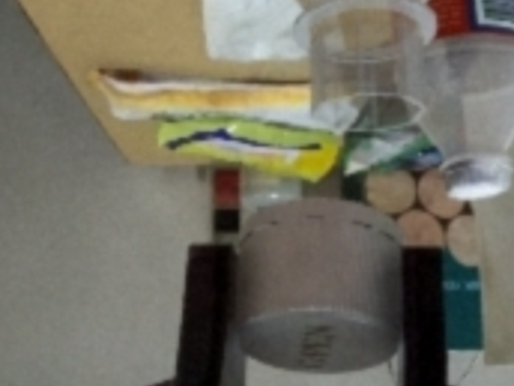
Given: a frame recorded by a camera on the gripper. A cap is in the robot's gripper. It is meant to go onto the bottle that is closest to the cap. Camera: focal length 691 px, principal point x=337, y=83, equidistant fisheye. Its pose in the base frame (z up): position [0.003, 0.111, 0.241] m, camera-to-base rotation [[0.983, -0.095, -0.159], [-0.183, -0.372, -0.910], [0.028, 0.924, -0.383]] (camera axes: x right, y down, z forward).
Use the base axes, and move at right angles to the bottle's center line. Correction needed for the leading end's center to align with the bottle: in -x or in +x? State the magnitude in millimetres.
+x, 8.2 mm
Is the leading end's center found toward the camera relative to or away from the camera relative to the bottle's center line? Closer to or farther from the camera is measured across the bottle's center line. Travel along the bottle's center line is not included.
Toward
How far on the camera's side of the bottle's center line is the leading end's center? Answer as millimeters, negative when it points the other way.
11.8
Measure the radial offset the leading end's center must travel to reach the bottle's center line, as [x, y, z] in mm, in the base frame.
[8.2, -13.3, 0.0]
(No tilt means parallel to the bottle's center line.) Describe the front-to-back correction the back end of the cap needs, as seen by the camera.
Leaning away from the camera
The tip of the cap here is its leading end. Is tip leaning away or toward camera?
away
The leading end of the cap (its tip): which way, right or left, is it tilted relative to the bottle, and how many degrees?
Right, 3°
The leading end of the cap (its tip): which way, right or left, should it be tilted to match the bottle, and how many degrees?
Left, 3°
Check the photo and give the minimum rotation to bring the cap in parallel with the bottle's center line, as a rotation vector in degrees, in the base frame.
[21, 0, 0]
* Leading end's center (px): x=322, y=242
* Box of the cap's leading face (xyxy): [240, 197, 405, 279]
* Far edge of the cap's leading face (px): x=324, y=279
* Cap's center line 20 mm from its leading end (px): x=316, y=341
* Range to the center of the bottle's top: 14.9 cm
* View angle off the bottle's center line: 70 degrees
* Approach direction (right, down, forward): [-0.03, -0.92, 0.38]
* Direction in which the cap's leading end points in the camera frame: [0.04, -0.73, 0.68]
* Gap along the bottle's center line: 29.6 mm
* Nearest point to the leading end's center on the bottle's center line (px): x=375, y=250
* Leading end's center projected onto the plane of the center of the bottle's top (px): x=319, y=95
